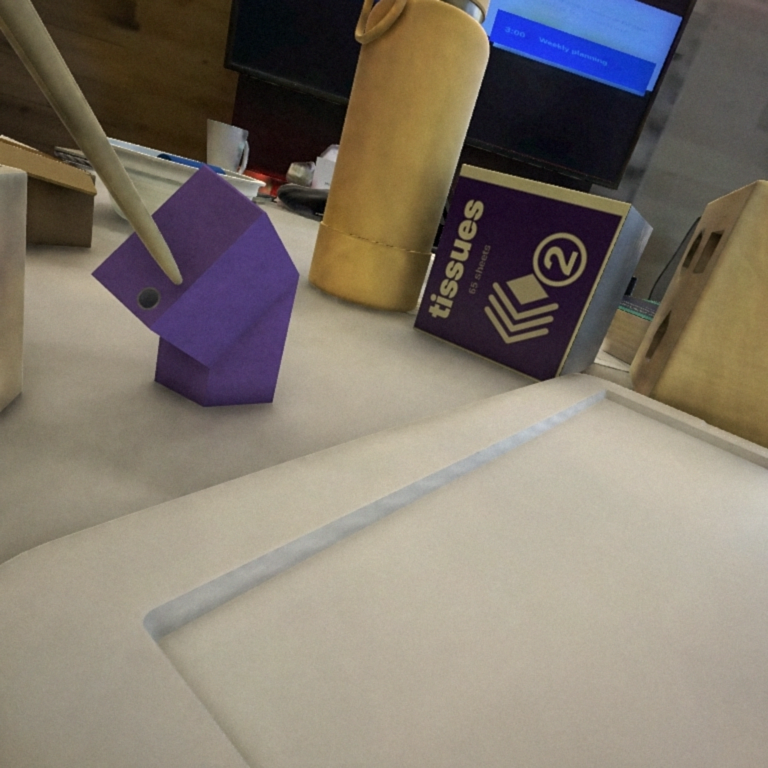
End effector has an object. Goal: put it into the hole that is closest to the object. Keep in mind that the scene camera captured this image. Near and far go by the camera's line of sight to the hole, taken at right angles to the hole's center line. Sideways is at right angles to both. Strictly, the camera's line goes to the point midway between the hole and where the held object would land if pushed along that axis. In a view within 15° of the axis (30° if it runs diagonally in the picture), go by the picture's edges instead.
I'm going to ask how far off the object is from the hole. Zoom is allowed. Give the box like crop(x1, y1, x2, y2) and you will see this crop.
crop(90, 170, 260, 340)
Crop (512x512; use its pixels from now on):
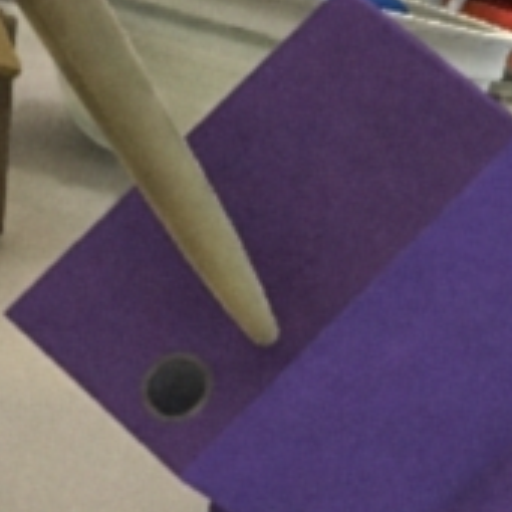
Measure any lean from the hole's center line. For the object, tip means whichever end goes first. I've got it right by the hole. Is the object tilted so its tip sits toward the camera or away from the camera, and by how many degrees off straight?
Tip away from the camera, 9°
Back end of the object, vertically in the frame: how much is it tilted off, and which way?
8°, up
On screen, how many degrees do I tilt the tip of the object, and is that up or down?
8°, up
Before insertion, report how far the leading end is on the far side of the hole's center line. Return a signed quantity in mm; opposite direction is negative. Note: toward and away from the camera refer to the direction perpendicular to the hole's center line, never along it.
-4.4
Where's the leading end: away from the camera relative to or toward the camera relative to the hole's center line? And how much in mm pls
Toward, 4.4 mm
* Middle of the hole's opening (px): (176, 387)
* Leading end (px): (266, 335)
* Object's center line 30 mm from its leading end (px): (146, 140)
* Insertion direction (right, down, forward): [0.08, 0.24, 0.97]
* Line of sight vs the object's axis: 29 degrees
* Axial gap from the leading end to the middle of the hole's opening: 1.9 mm
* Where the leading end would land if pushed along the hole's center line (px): (276, 345)
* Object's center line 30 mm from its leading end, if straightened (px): (53, 140)
